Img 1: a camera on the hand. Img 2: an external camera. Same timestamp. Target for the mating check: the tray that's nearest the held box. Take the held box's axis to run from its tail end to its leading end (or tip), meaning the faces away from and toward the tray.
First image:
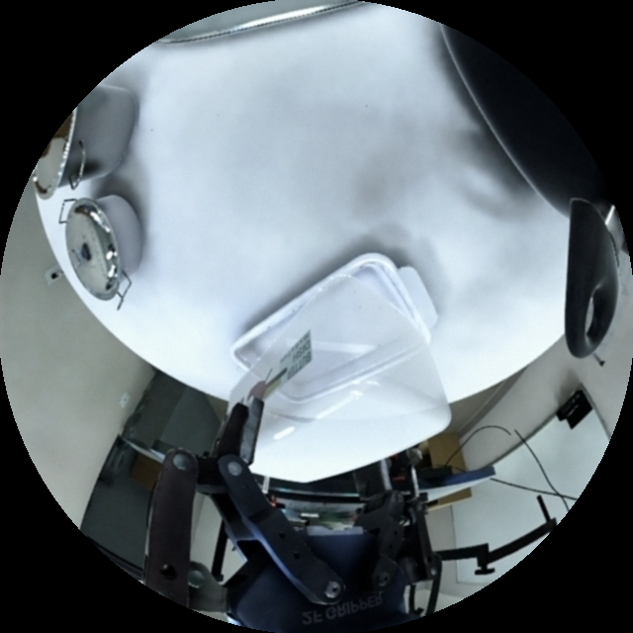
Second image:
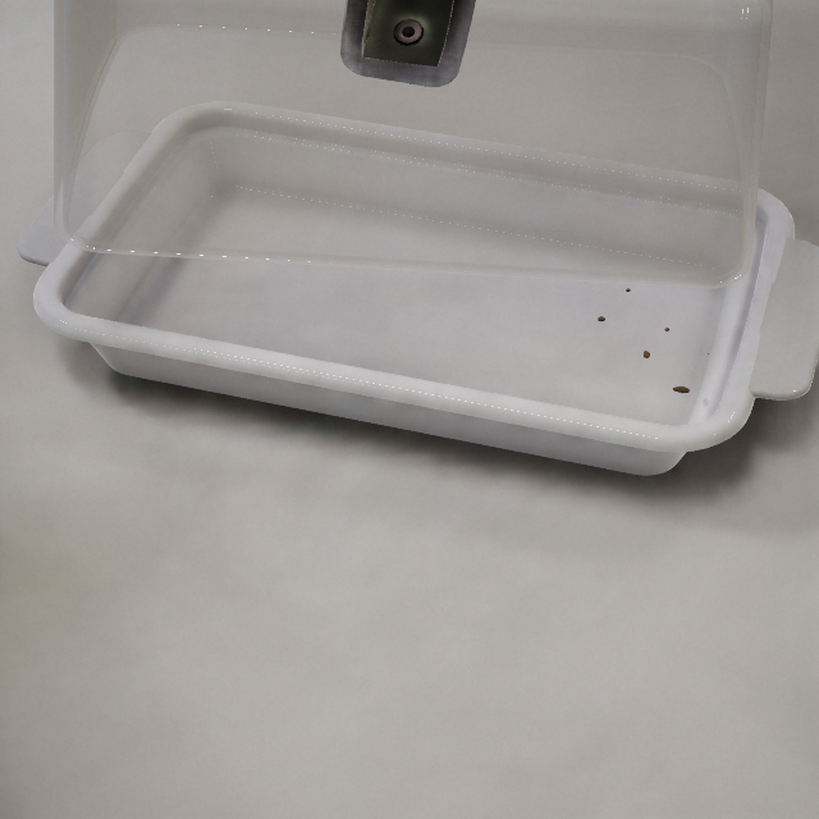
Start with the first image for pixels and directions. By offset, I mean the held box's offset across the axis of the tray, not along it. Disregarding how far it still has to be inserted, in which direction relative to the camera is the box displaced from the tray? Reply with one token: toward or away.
away
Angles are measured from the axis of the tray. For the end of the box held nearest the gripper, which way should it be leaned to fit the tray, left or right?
left
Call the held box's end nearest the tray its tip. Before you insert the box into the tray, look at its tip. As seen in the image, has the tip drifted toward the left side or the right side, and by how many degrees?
The left side, 4 degrees
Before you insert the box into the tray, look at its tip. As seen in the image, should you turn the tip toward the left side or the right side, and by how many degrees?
The right side, 4 degrees
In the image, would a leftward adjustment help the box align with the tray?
No
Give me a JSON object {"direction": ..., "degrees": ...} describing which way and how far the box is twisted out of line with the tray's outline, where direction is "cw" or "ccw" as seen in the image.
{"direction": "ccw", "degrees": 14}
